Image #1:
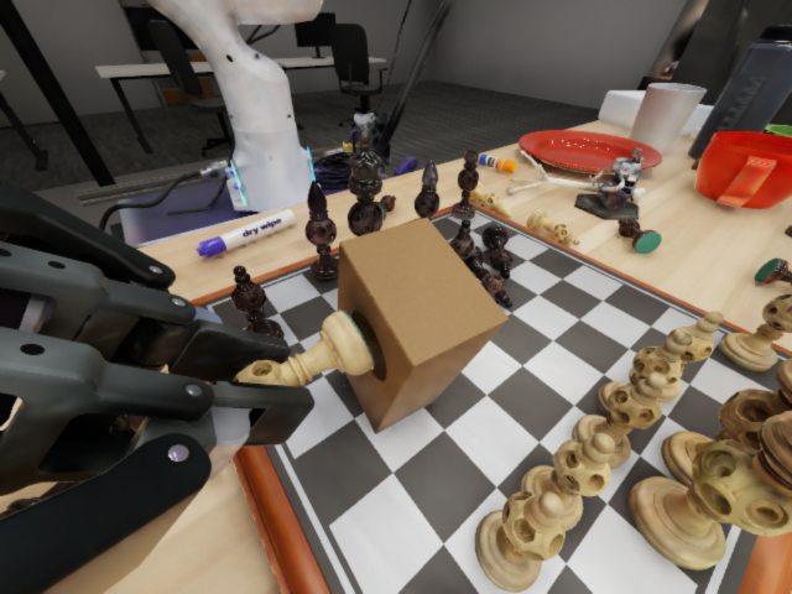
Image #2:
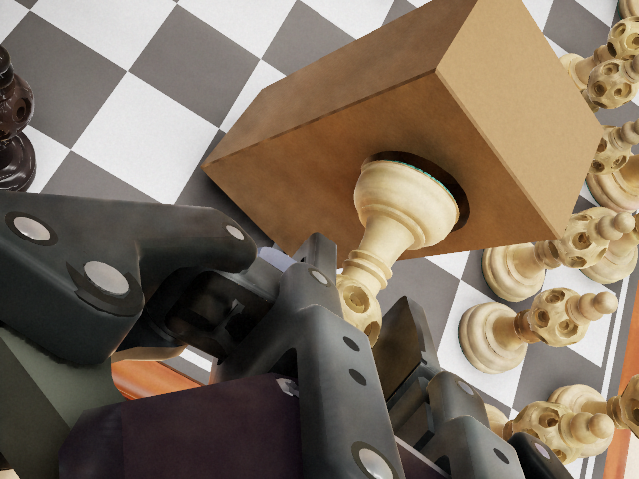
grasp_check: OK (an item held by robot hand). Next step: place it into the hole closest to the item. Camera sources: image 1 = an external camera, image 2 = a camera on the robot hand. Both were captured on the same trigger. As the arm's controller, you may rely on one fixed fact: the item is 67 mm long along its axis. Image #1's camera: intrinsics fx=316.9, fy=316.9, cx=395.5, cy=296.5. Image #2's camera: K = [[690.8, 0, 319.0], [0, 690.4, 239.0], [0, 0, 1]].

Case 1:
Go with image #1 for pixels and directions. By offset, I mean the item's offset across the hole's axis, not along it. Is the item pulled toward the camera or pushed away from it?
pulled
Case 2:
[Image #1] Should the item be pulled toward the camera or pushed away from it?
pushed
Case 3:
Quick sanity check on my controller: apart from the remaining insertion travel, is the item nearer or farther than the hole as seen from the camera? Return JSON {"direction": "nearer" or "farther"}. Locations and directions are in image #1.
{"direction": "nearer"}
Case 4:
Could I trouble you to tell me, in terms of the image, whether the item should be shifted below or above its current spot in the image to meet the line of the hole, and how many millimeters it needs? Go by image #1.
Below, 4.8 mm
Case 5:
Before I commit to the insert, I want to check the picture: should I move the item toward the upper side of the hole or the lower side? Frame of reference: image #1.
Move it toward the lower side in the picture.
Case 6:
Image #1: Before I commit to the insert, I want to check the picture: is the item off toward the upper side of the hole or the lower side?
It's off toward the upper side in the picture.
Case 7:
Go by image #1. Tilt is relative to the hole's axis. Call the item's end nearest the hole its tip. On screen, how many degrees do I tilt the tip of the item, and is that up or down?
7°, down
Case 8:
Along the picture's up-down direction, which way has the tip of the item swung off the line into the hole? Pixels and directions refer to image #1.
Upward
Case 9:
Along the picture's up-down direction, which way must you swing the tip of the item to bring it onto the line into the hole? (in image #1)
Downward
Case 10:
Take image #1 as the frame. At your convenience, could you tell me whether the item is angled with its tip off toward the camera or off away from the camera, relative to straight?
Toward
